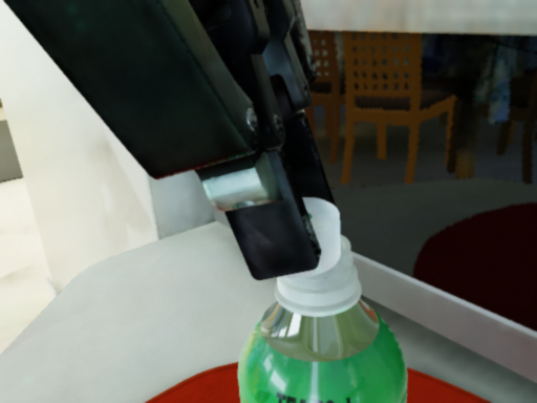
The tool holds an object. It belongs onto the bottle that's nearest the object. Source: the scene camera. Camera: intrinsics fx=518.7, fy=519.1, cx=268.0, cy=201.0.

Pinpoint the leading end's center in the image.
(295, 255)

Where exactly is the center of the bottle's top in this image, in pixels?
(315, 244)

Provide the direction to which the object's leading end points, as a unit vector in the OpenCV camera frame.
[0.06, 0.92, 0.39]

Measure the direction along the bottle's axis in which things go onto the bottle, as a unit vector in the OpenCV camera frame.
[0.07, 0.92, 0.39]

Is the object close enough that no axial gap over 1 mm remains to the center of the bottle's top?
no

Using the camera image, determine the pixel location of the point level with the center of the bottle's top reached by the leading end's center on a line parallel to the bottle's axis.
(295, 265)

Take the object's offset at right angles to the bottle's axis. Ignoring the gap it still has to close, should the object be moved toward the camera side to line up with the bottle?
No

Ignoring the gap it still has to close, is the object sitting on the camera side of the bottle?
Yes
